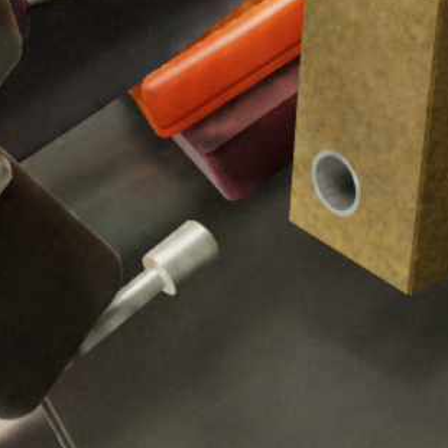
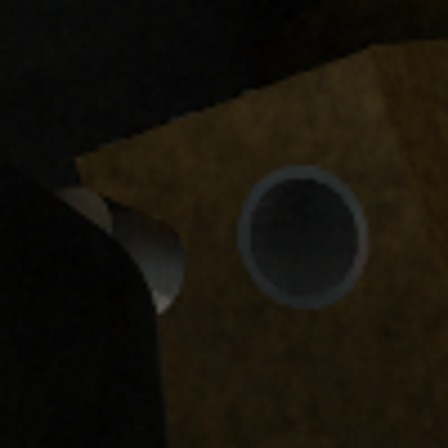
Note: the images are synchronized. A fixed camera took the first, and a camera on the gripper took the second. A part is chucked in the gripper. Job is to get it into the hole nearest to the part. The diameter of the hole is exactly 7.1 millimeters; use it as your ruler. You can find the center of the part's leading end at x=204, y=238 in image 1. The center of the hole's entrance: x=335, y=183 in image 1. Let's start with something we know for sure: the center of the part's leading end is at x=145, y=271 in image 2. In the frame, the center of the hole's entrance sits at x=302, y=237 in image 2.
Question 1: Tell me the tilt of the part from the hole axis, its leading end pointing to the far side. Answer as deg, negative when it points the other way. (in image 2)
-2

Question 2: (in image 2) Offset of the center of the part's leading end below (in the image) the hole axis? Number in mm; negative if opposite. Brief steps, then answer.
Leading end at x=145, y=271, hole at x=302, y=237
Gap along the axis ≈ 20.8 mm
Pushed straight in, it lands at x=306, y=232
Its miss has a component of 3.7 px toward the top of the picture
Scale that way ≈ 16.83 px/mm
Offset = 3.7 / 16.83 = 0.2 mm
=> -0.2

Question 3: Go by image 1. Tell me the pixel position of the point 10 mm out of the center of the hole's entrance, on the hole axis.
x=275, y=208

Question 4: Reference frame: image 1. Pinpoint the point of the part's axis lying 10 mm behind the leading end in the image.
x=140, y=290

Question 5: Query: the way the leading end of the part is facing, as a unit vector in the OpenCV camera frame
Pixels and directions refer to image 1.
[0.71, -0.57, 0.42]

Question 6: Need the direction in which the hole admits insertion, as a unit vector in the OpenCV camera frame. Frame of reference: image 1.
[0.74, -0.28, 0.61]

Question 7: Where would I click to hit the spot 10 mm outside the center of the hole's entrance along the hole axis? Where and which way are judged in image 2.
x=230, y=254

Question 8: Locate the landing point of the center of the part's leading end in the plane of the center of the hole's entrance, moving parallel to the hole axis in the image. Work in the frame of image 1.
x=333, y=183
